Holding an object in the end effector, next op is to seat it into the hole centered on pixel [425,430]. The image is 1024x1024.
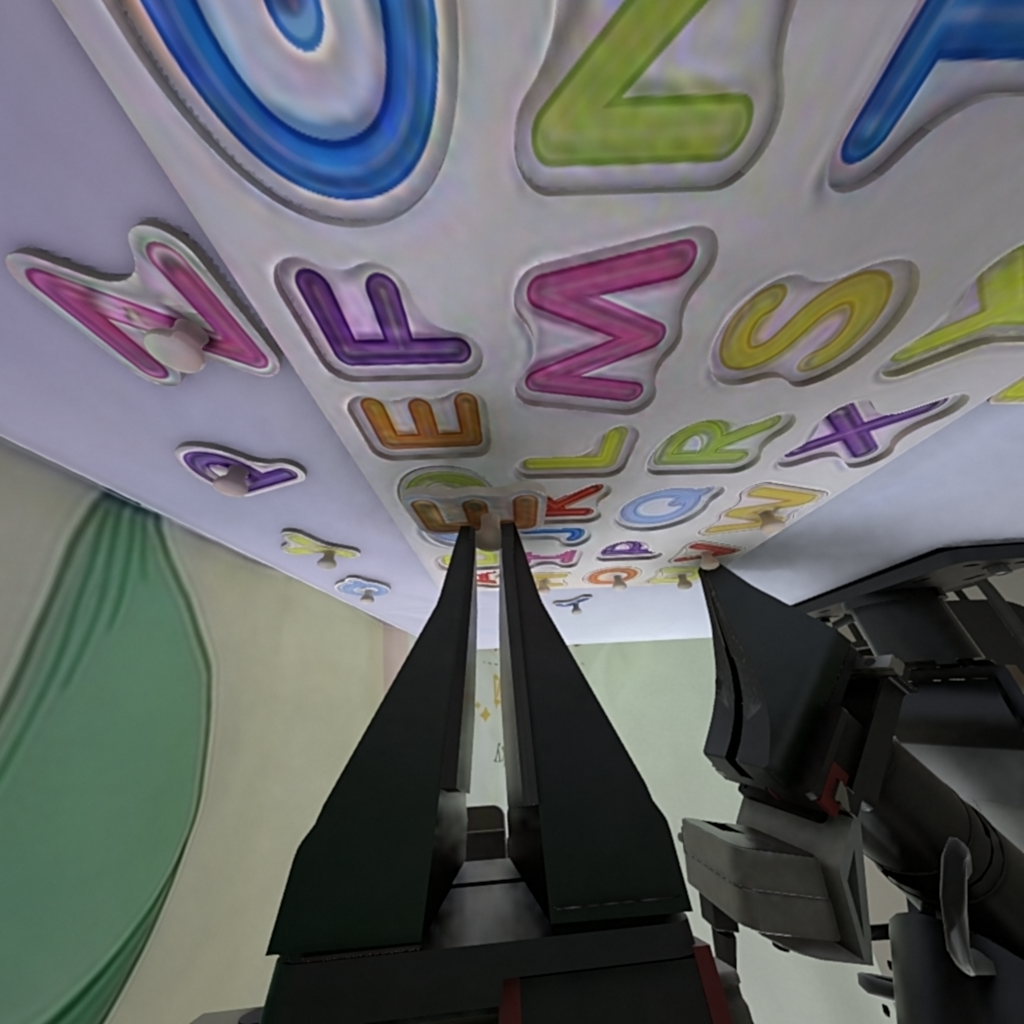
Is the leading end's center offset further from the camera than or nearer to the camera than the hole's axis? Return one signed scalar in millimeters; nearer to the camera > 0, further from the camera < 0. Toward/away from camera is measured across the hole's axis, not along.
-4.5

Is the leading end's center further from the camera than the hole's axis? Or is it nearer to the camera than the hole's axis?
further

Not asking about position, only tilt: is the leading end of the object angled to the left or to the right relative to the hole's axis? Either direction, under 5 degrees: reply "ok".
ok

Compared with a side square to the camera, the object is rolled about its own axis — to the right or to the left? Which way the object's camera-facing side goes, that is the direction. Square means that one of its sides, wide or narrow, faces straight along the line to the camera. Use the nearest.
left

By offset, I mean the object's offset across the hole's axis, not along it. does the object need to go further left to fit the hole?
yes

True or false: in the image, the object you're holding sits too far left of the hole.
False

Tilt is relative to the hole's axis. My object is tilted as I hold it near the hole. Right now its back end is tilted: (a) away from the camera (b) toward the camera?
a

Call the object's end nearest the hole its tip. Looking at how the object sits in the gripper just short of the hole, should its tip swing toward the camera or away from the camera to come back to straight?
Its tip should swing 4° away from the camera.

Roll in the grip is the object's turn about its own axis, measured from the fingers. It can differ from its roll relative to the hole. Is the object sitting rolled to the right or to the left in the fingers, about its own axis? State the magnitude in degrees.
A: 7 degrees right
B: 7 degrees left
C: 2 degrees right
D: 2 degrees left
B
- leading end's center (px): [478, 507]
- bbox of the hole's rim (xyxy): [348, 390, 491, 460]
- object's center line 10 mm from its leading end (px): [477, 534]
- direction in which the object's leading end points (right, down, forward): [-0.03, -0.90, 0.44]
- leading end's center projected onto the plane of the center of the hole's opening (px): [479, 445]
